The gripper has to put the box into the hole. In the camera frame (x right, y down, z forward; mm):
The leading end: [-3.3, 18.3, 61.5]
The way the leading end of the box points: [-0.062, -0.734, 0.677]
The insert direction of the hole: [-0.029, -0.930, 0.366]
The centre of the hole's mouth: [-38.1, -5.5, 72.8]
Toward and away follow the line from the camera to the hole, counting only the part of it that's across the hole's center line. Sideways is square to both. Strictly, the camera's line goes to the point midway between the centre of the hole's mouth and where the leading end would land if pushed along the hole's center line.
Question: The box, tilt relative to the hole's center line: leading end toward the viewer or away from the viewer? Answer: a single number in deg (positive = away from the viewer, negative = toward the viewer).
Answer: 20.8
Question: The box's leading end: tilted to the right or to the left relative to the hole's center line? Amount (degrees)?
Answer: 4.2° right
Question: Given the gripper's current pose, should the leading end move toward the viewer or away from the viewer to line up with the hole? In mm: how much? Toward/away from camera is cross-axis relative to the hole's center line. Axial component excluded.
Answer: 11.7 mm away
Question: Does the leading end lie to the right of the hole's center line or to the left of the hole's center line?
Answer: right
